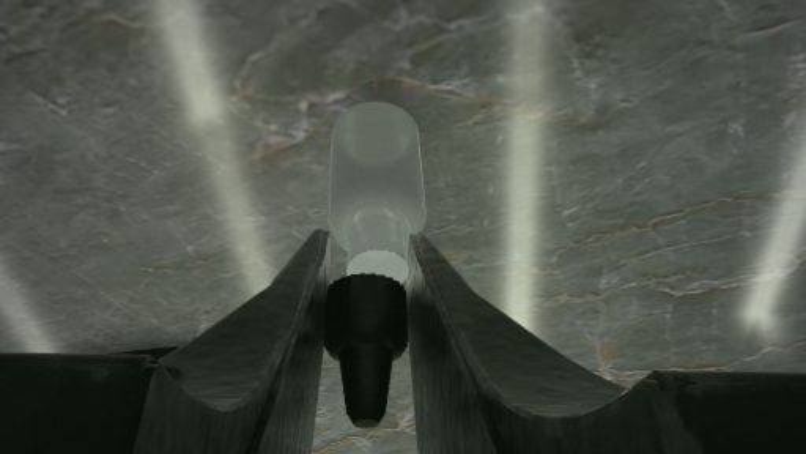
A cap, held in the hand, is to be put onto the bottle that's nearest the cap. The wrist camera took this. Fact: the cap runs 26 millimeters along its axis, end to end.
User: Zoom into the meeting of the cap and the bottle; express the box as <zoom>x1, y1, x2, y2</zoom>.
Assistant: <zoom>160, 134, 480, 454</zoom>
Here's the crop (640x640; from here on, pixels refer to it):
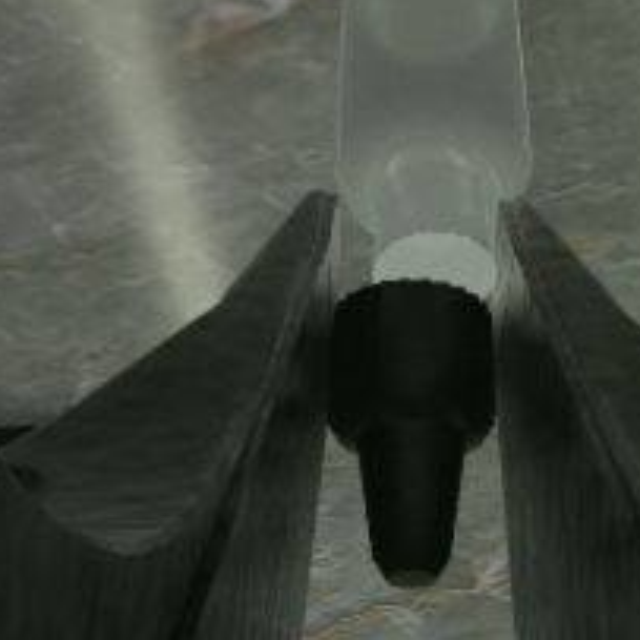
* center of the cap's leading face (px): [411, 318]
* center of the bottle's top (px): [434, 275]
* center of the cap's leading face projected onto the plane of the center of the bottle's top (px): [411, 297]
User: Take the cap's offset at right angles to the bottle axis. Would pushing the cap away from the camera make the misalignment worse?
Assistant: Yes
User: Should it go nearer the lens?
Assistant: Yes
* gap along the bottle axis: 2.7 mm
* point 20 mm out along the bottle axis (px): [436, 446]
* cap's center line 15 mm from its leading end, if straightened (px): [411, 446]
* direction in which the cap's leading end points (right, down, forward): [-0.03, -0.83, 0.56]
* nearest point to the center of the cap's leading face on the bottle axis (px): [434, 296]
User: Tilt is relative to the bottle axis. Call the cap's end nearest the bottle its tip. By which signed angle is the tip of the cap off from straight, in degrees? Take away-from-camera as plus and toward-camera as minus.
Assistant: -13°
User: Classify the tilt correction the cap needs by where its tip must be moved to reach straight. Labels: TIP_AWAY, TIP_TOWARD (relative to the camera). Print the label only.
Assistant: TIP_AWAY
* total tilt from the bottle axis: 13°
